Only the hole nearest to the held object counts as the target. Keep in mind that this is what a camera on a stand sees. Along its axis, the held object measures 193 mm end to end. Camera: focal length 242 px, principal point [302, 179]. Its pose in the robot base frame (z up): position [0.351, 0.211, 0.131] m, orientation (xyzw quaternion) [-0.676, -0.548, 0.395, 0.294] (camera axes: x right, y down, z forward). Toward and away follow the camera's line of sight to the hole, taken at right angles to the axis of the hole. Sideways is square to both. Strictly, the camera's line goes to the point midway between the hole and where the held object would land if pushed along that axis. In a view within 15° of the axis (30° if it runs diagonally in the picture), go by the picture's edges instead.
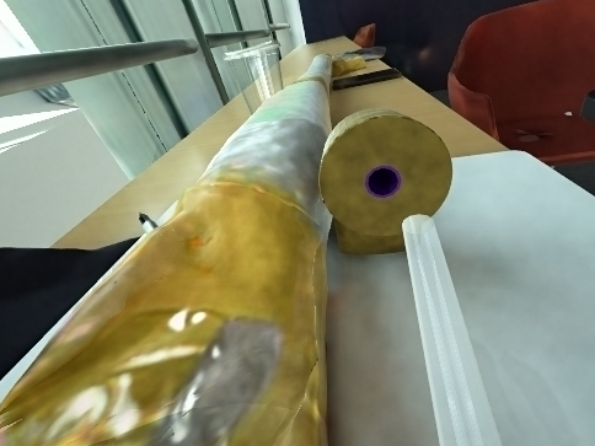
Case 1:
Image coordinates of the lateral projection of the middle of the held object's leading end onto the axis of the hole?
[410, 241]

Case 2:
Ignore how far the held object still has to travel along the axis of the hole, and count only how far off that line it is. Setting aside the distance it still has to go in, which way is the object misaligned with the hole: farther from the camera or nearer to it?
Nearer

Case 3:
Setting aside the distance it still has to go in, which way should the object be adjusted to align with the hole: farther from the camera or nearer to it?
Farther

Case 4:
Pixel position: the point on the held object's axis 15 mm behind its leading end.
[436, 300]

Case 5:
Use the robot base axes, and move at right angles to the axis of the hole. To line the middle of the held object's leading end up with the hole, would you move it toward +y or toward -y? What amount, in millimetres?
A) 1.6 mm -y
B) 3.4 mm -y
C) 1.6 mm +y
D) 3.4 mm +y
A

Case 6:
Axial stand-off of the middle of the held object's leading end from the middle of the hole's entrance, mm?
33.0 mm

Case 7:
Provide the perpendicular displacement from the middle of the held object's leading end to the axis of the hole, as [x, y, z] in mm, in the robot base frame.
[0.5, -1.6, -3.9]

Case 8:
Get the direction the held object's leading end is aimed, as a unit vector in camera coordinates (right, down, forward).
[0.18, -0.63, 0.76]

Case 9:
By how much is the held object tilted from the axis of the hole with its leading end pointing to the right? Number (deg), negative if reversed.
12

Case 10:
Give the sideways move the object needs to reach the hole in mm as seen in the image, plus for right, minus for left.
-2.8 mm

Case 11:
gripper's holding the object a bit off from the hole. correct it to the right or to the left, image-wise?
to the left

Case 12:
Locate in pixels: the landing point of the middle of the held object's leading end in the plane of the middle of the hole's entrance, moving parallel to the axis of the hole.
[386, 170]

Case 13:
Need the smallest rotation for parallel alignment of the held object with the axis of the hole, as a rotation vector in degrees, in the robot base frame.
[-4, -17, 6]

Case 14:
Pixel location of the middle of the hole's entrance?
[382, 182]

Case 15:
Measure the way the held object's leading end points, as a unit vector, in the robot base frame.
[-0.95, 0.29, 0.10]

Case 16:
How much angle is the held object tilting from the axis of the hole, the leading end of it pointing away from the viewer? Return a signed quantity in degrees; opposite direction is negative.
-14

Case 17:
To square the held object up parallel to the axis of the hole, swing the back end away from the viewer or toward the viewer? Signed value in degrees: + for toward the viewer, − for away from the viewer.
14

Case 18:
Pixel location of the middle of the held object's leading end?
[417, 224]

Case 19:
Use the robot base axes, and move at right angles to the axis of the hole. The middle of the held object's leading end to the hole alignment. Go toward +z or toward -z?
-z
